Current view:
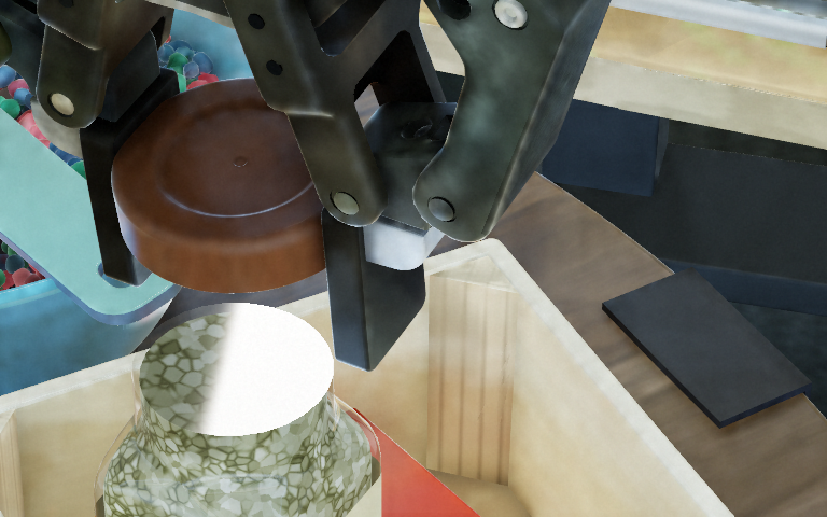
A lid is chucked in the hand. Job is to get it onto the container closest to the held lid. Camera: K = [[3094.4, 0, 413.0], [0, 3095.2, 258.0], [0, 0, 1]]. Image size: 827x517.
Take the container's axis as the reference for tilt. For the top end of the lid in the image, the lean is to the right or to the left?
left
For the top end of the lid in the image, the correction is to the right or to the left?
right
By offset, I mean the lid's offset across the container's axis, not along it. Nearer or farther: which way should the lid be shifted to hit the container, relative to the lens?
Nearer
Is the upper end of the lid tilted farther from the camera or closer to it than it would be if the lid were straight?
closer
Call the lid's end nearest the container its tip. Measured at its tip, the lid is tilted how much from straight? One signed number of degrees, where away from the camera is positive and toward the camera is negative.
+3°
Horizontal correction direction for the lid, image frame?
left
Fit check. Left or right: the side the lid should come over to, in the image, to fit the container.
Left
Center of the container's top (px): [232, 367]
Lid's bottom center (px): [247, 207]
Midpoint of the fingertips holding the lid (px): [265, 297]
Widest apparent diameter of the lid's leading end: 257 px
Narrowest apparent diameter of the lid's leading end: 169 px
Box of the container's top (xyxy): [131, 301, 334, 435]
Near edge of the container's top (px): [234, 436]
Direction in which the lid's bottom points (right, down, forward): [0.08, 0.73, 0.68]
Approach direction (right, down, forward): [-0.01, 0.77, 0.64]
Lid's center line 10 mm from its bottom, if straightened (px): [246, 162]
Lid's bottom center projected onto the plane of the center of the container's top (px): [251, 359]
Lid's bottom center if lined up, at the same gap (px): [227, 214]
